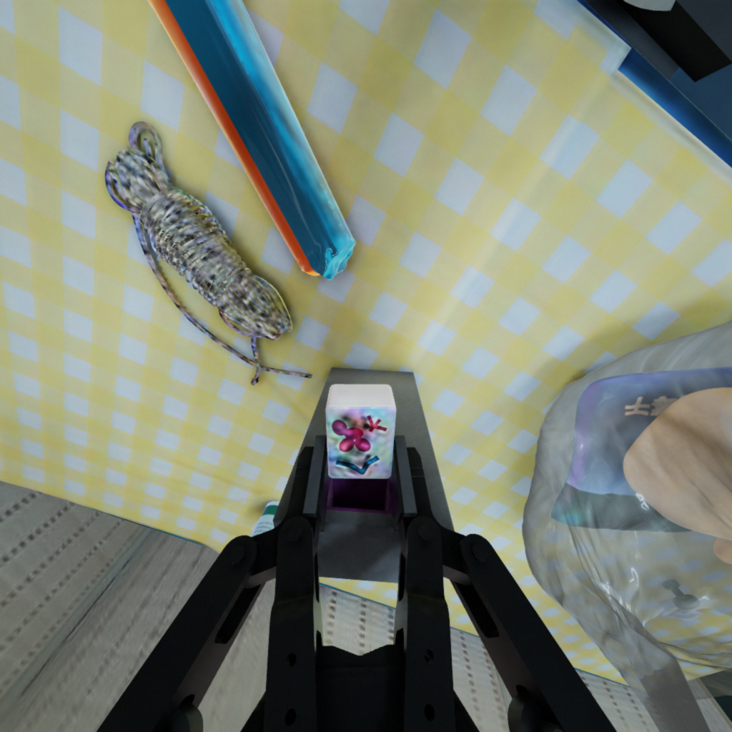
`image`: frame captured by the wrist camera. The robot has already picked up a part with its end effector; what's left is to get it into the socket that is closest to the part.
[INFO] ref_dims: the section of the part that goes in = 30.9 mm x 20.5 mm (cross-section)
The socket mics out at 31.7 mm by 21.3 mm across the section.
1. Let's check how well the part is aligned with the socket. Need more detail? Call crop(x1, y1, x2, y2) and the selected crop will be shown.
crop(240, 360, 460, 580)
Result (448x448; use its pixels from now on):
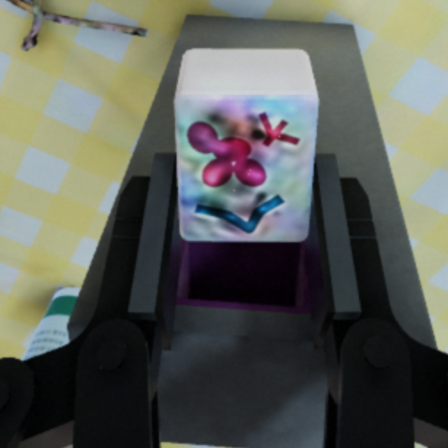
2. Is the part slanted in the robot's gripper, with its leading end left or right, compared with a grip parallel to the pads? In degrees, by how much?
0 degrees
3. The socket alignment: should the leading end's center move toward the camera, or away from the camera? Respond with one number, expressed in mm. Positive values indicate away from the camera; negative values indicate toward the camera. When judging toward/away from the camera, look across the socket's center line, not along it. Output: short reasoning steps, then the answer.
Leading end at (243, 211), socket at (242, 264)
Gap along the axis ≈ 15.0 mm
Pushed straight in, it lands at (242, 252)
Its miss has a component of 11.9 px away from the camera
Scale that way ≈ 3.27 px/mm
Offset = 11.9 / 3.27 = 3.6 mm
Final answer: -3.6
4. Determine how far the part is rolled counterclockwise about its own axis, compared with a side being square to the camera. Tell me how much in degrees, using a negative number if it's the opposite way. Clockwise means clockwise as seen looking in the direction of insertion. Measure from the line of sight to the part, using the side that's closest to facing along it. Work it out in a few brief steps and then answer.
Across its leading end, its midline runs from (184, 211) to (303, 212)
Square to the camera, that would run from (184, 209) to (303, 213)
So it's rolled about 2° counterclockwise
Final answer: 2
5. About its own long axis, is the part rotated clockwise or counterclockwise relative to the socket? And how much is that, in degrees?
Counterclockwise, 4 degrees
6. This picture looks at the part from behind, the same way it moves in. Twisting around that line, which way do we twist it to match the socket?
Clockwise.
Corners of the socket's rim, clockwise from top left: (189, 227), (301, 235), (304, 307), (174, 297)
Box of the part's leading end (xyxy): [180, 182, 307, 245]
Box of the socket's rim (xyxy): [174, 227, 304, 307]
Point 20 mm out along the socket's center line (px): (245, 208)
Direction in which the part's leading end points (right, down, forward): [-0.04, 0.90, 0.43]
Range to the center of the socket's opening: 15.1 cm
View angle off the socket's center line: 38 degrees
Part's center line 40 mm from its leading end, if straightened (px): (249, 79)
